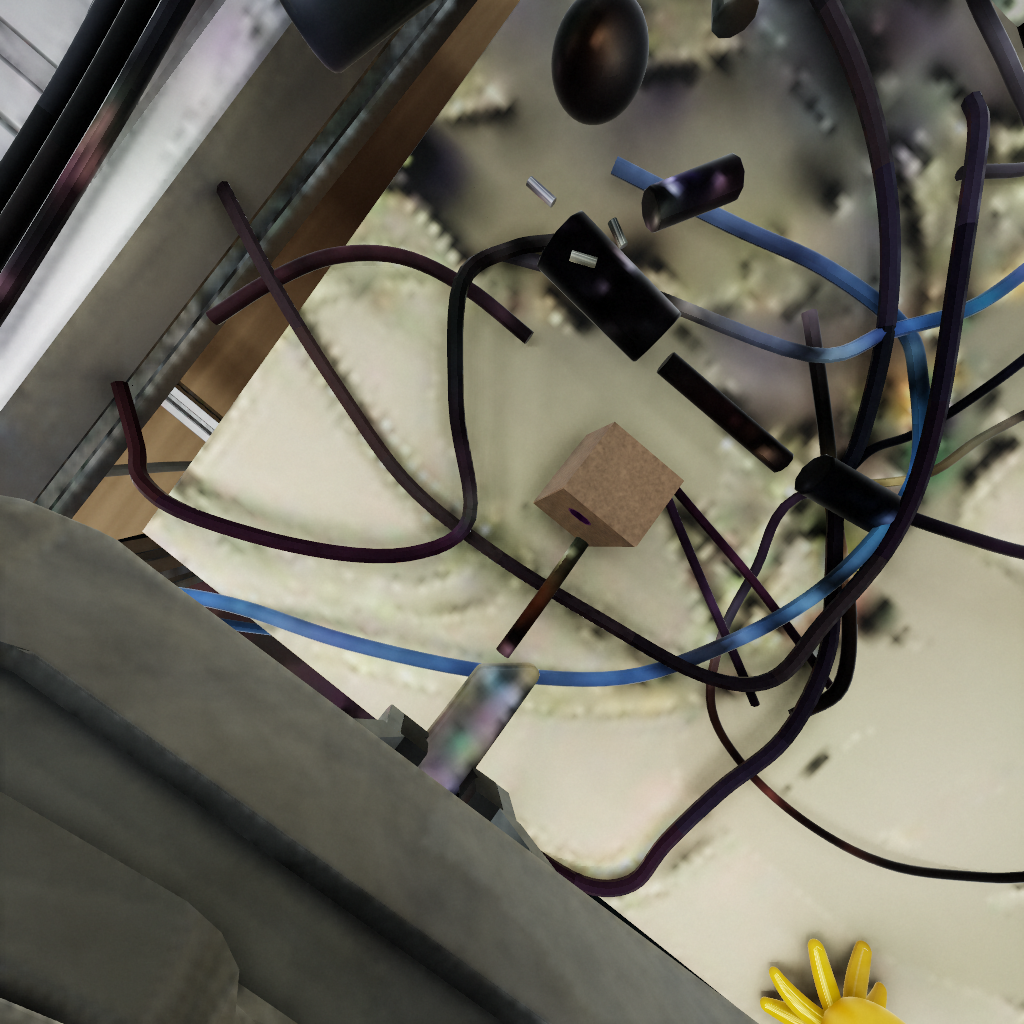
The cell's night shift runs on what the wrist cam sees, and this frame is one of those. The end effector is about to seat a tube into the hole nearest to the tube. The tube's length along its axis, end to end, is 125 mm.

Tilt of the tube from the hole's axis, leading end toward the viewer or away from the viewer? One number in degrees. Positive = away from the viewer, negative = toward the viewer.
0
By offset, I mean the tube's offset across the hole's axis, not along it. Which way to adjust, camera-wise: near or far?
Near.
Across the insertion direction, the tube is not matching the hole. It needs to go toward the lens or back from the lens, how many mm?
Toward the lens, 2.7 mm.
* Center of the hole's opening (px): [579, 516]
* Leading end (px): [582, 540]
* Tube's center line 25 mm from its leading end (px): [538, 600]
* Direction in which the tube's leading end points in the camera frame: [0.62, -0.77, 0.16]
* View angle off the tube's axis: 78 degrees
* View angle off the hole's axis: 76 degrees
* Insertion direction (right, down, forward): [0.61, -0.77, 0.16]
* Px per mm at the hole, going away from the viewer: 0.7
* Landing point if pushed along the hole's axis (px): [592, 528]
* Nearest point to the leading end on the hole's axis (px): [570, 529]
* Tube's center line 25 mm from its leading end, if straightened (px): [538, 600]
